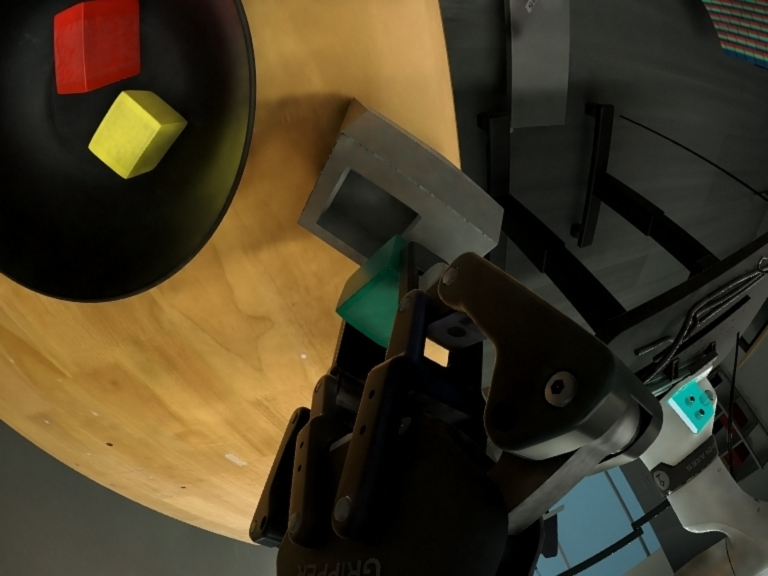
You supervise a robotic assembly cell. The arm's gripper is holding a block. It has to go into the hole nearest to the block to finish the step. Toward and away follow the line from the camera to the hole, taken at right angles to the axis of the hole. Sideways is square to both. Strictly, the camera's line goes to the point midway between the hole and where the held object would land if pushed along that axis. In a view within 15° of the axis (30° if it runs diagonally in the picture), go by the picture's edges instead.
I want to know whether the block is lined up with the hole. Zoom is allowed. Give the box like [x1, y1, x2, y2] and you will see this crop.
[230, 60, 550, 380]
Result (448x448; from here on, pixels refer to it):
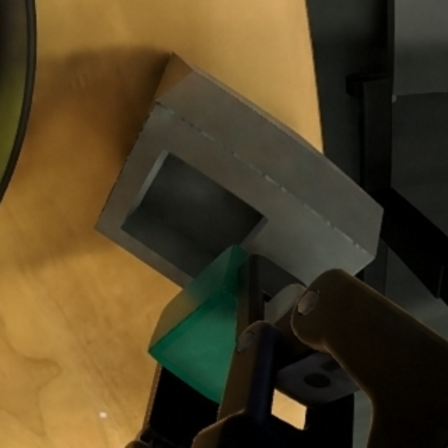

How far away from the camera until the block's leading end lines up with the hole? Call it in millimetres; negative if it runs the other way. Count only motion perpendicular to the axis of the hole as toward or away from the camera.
-16.0

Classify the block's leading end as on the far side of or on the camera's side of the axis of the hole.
far side
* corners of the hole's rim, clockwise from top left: (164, 146), (271, 220), (209, 289), (119, 228)

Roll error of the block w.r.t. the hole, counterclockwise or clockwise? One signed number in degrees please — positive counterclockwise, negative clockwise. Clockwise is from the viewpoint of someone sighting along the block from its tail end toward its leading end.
-11

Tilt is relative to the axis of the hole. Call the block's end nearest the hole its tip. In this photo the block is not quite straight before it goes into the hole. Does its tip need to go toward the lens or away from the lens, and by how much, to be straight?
Toward the lens, 18°

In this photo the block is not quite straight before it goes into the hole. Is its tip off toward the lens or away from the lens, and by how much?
Away from the lens, 18°
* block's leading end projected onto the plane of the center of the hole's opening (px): (241, 294)
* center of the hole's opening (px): (189, 224)
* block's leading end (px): (235, 307)
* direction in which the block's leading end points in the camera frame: [0.11, -0.56, 0.82]
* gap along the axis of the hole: 6.6 mm
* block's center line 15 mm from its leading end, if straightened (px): (219, 341)
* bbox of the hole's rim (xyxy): [119, 146, 271, 289]
